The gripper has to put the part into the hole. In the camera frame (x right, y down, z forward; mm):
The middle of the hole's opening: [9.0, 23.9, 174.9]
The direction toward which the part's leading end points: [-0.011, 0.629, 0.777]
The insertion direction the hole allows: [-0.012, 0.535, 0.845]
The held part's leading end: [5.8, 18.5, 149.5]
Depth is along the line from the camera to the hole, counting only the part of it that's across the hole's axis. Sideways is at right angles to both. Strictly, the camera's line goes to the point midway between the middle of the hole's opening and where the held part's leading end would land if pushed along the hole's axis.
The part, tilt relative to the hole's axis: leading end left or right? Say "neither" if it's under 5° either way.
neither

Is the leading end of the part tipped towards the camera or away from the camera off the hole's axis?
Towards

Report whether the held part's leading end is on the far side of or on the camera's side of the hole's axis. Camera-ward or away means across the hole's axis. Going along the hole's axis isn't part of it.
Camera's side

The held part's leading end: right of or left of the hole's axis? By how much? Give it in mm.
2.3 mm left
